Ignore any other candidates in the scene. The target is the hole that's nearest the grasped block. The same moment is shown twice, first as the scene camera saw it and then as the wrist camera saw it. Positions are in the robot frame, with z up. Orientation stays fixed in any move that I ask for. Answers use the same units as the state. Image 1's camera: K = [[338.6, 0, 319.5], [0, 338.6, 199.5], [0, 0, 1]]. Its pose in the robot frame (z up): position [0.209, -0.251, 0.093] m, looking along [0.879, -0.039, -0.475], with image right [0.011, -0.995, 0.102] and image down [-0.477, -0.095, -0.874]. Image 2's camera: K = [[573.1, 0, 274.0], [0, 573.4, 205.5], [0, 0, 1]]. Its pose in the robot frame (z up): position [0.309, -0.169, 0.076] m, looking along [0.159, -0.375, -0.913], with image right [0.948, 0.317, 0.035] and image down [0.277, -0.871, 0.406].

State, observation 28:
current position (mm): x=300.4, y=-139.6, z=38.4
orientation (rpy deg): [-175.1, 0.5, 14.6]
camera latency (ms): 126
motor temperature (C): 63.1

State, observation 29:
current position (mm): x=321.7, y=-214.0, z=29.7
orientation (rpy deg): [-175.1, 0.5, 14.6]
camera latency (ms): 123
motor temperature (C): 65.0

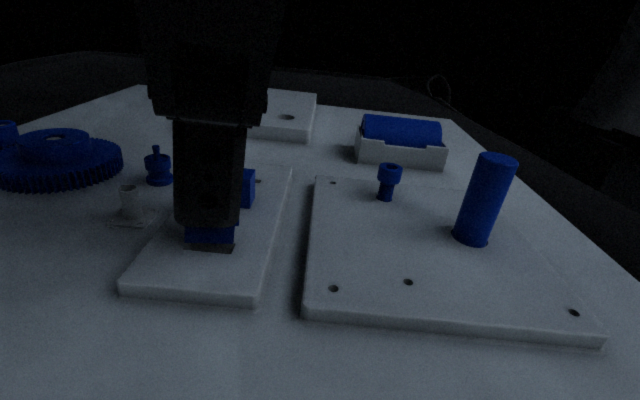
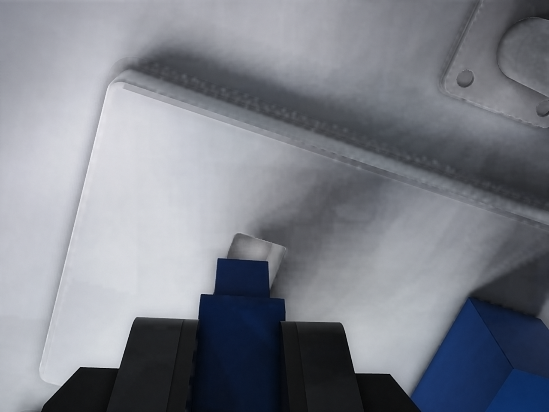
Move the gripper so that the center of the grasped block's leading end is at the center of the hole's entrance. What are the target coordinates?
x=321.6, y=-213.7, z=25.8
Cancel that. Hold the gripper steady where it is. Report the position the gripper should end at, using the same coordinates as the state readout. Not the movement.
x=321.7, y=-214.0, z=29.7
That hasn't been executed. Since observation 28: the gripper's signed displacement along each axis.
x=21.3, y=-74.4, z=-8.7
